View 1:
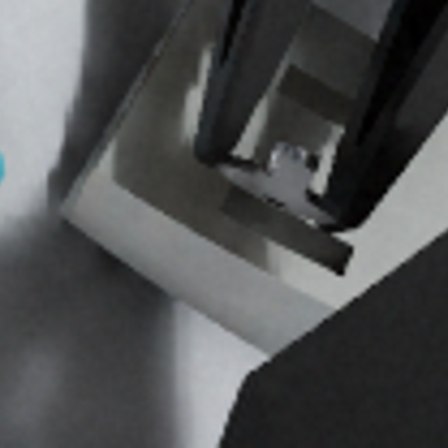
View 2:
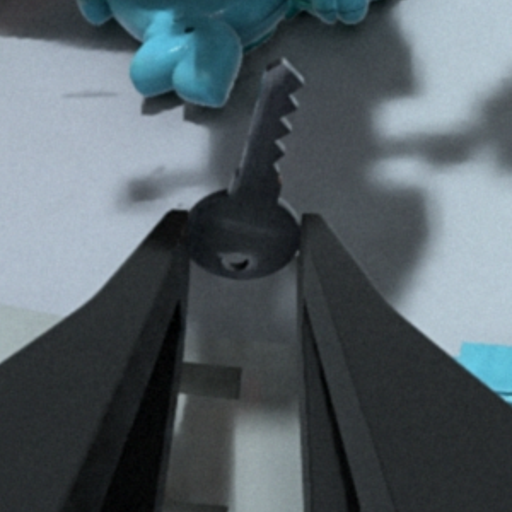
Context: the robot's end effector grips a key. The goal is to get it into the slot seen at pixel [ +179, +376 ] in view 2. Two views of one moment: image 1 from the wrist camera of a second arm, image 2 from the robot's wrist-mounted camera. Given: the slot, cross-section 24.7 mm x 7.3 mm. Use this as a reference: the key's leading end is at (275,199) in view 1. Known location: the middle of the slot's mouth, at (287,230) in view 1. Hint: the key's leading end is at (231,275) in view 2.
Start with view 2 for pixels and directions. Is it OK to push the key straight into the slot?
Not yet. Tilt the key's back end 6° left and 14° closer to the camera, pivoting on its leading end. Twist it 2° clockwise, as seen from its back end. Shift the key 8.0 mm left and 8.0 mm closer to the camera. Then slide it straight in.

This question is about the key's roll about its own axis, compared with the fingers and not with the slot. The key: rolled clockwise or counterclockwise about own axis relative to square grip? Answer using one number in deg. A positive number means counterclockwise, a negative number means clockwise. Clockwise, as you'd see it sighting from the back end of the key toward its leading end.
+1
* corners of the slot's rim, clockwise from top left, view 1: (233,180), (354,246), (343,278), (219,211)
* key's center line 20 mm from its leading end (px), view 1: (286,181)
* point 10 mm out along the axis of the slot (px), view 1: (302,215)
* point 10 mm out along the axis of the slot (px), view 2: (179,357)
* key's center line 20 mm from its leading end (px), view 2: (254,186)
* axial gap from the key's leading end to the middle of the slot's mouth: 29.1 mm
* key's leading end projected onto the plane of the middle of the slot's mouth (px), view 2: (221,345)
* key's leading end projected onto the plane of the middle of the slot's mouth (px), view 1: (233,244)
